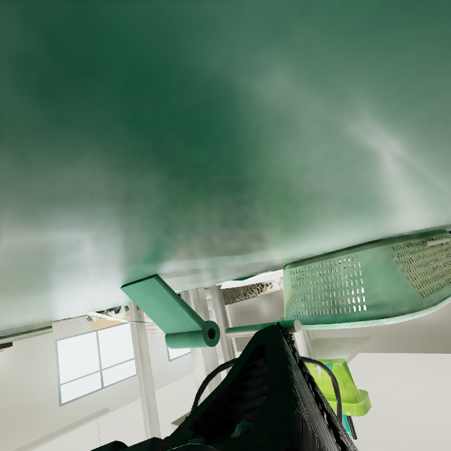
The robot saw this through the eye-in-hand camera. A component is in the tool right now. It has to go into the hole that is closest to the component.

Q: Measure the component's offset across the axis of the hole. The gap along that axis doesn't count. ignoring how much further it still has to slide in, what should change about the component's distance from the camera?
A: make it closer
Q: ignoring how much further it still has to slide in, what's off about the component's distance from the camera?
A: it's too far
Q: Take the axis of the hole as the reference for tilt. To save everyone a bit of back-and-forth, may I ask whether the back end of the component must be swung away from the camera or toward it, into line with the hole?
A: Away
